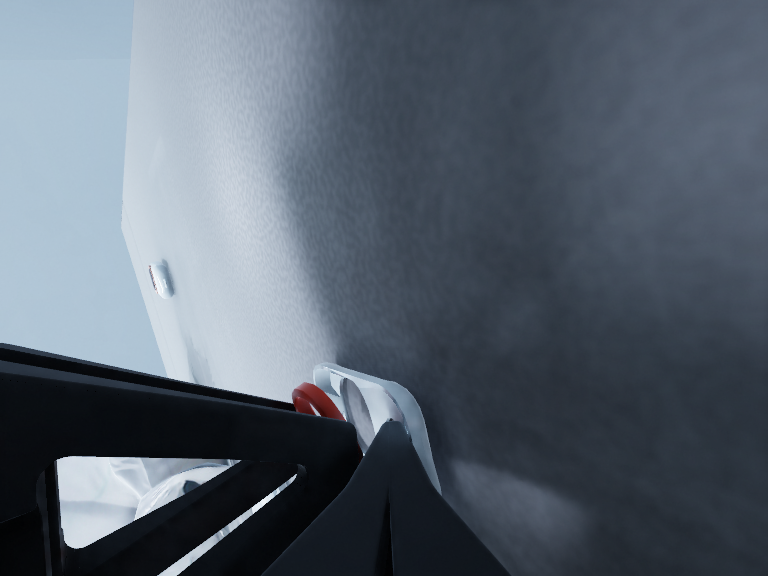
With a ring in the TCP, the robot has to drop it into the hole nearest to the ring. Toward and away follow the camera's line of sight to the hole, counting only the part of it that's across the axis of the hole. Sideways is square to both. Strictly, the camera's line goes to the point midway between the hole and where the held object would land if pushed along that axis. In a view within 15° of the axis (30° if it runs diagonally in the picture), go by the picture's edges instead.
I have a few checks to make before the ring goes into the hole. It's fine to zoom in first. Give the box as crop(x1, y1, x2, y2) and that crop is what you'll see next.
crop(190, 266, 500, 576)
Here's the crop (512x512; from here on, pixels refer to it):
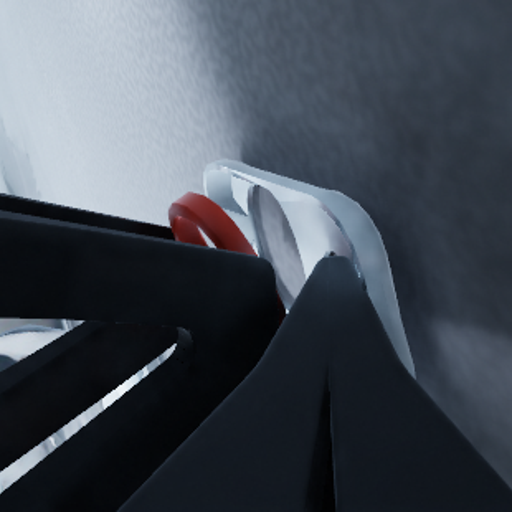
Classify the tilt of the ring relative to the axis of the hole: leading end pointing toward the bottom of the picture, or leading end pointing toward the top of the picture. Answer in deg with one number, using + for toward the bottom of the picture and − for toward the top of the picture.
-13.2
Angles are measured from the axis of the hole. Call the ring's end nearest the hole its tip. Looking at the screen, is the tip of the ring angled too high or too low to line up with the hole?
Too high
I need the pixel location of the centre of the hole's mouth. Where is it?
(285, 281)
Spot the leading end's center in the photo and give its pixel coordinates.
(237, 265)
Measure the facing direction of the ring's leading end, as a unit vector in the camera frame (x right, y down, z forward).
[0.72, -0.46, 0.52]
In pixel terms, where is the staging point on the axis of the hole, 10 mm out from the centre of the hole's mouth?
(231, 308)
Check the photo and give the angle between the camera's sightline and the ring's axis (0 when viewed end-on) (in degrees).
73.6°
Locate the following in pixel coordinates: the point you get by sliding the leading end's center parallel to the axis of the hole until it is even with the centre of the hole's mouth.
(272, 249)
